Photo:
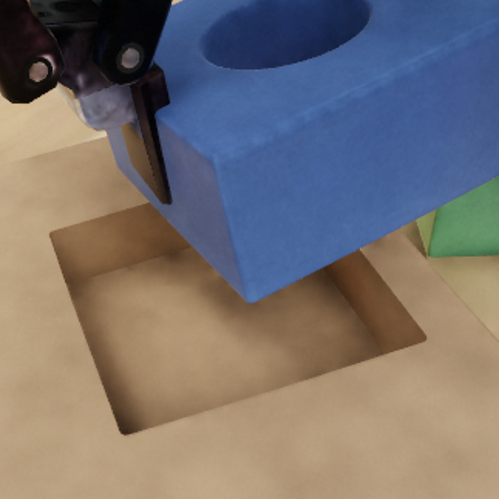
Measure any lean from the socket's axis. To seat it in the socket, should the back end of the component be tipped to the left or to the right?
right

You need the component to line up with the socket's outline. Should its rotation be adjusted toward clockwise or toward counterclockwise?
It should be adjusted toward clockwise.

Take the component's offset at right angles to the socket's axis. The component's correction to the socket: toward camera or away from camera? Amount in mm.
Toward camera, 19.7 mm.

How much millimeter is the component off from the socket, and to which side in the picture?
21.2 mm to the right

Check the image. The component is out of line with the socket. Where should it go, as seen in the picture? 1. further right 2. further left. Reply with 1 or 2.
2

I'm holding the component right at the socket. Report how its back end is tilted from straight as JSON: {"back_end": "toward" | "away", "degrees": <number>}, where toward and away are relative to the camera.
{"back_end": "away", "degrees": 3}
